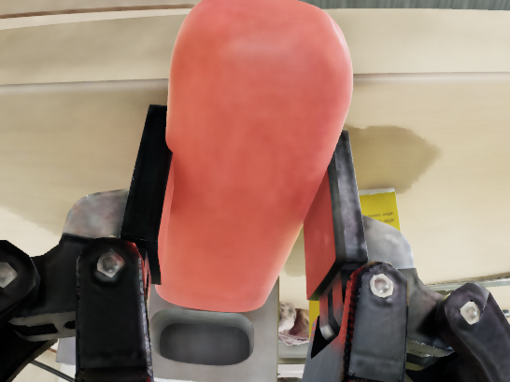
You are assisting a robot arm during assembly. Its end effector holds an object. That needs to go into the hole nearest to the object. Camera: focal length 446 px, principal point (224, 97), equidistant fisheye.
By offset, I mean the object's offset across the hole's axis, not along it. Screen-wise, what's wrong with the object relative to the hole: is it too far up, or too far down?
It's too far up on the screen.

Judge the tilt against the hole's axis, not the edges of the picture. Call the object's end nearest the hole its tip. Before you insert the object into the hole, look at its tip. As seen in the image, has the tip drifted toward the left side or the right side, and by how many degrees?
The left side, 7 degrees

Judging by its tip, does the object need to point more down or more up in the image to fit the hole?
up

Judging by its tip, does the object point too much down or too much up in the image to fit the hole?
down

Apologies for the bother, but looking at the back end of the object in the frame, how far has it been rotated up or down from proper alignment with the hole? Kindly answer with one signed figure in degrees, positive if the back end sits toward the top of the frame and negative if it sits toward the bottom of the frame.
+8°

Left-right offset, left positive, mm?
-5 mm

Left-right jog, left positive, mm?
5 mm

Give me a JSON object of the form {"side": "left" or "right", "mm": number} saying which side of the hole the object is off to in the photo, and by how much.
{"side": "right", "mm": 5}
